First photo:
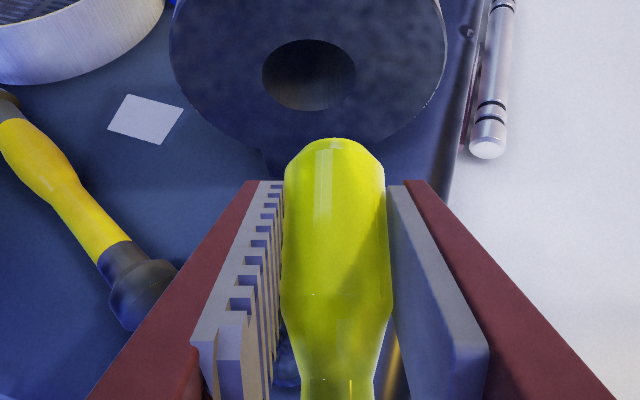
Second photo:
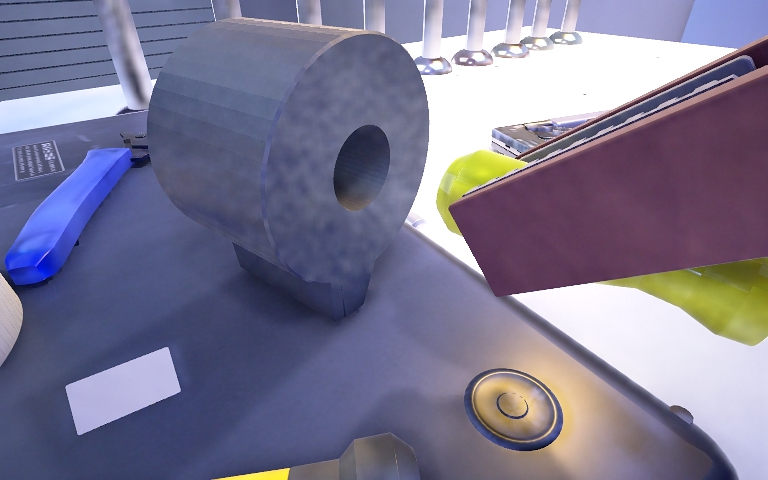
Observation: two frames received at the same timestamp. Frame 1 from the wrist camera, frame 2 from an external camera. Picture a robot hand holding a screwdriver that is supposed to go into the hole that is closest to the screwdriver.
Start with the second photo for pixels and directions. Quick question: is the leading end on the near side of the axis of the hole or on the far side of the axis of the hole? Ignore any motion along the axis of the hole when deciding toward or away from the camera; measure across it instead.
far side
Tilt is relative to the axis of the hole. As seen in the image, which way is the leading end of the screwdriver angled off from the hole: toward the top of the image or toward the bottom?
top
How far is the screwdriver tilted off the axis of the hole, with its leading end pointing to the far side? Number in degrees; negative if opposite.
-1
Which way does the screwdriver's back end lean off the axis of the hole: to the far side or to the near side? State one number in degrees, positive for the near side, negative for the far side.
-1
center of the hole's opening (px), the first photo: (309, 78)
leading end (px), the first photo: (333, 156)
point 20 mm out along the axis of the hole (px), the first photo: (309, 151)
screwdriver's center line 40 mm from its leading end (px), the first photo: (338, 380)
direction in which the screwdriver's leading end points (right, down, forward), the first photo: [0.00, -0.90, 0.44]
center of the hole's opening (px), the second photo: (363, 169)
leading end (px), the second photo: (451, 185)
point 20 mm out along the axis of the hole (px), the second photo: (435, 192)
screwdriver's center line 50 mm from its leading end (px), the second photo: (717, 285)
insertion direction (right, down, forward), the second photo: [-0.79, -0.33, 0.51]
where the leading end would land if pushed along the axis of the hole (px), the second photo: (375, 162)
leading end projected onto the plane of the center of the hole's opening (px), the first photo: (330, 78)
